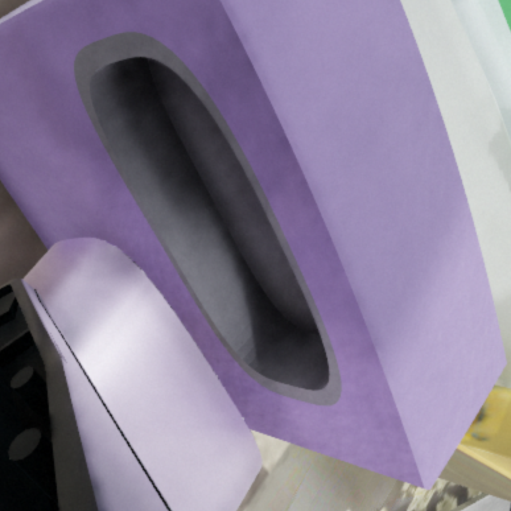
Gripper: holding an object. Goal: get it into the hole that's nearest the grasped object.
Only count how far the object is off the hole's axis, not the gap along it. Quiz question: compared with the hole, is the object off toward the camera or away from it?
Away from it
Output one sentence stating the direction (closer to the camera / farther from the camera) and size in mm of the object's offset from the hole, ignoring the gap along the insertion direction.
The object is 21.7 mm farther from the camera.
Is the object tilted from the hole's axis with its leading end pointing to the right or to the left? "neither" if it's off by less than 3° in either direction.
Left
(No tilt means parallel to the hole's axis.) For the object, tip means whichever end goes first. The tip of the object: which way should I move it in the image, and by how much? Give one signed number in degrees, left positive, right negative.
-7°
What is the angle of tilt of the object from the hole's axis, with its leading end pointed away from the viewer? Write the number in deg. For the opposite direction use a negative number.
7
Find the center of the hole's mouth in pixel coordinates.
(216, 241)
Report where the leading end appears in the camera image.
(169, 360)
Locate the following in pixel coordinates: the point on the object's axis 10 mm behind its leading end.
(137, 407)
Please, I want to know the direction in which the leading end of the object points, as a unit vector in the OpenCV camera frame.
[0.52, -0.75, 0.42]
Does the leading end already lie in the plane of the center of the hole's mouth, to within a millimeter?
No
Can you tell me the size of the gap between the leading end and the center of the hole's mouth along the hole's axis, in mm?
8.9 mm
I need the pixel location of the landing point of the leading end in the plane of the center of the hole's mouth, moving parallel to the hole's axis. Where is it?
(203, 324)
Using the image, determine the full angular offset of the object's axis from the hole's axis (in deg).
10°
